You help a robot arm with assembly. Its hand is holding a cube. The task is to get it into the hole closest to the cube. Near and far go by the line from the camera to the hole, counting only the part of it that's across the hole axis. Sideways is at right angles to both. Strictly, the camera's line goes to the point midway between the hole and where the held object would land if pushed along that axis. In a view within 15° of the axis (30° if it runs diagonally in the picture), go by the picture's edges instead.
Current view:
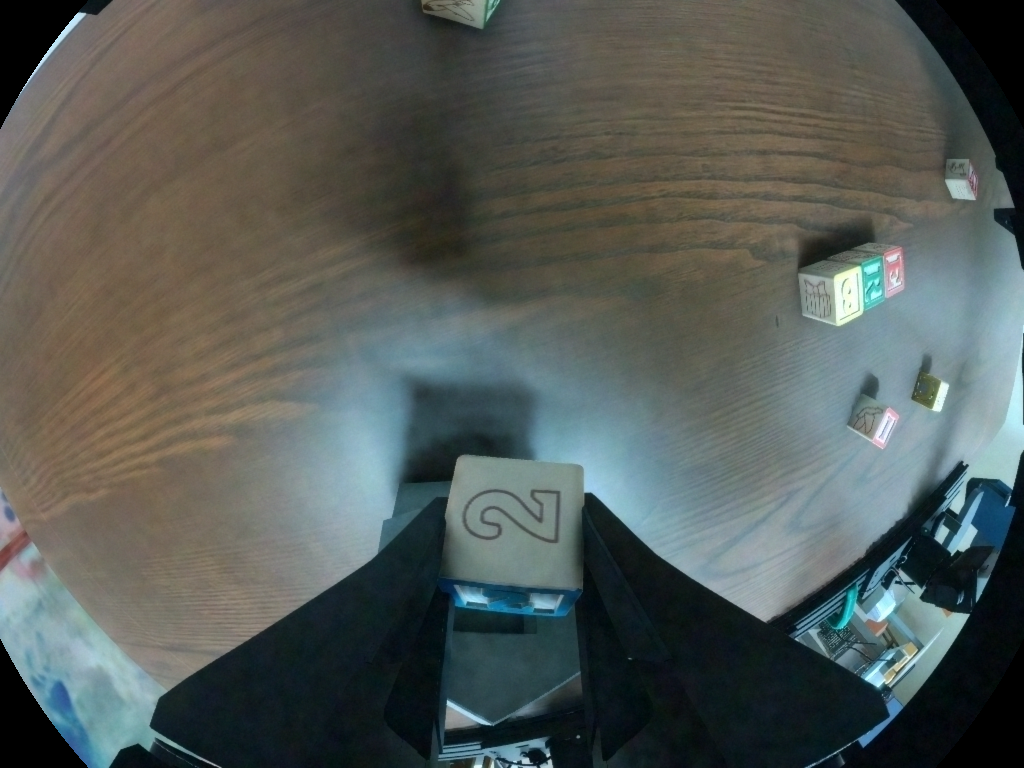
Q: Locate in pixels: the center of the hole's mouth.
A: (492, 592)
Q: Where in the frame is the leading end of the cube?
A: (513, 561)
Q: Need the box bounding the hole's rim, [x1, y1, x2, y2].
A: [446, 549, 537, 634]
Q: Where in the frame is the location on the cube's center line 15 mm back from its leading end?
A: (513, 542)
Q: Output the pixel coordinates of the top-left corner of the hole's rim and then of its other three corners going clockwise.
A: (450, 549), (532, 555), (537, 634), (446, 630)
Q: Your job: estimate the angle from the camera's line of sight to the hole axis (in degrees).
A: 20.6
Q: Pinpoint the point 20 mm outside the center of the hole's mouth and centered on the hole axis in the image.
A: (504, 573)
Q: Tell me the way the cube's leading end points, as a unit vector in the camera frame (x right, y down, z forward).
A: [0.00, 0.69, 0.72]
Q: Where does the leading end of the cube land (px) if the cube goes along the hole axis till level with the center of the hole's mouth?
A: (490, 598)
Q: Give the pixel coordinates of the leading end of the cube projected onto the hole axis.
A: (516, 553)
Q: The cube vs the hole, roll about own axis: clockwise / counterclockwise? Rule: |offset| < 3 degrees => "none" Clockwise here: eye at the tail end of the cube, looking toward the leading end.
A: clockwise
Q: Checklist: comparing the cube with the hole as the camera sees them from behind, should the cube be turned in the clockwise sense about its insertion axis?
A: No
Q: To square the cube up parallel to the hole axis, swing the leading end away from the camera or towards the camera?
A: towards
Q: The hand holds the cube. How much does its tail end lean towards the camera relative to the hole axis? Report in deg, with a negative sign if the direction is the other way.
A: 10.1
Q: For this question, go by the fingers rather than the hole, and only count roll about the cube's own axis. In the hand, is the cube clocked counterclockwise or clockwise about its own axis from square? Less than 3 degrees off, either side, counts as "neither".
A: clockwise
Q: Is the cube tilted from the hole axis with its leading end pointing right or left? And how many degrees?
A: 8.9 degrees right
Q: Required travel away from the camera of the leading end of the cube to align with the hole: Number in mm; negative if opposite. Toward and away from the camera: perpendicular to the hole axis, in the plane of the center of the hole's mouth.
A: 2.5
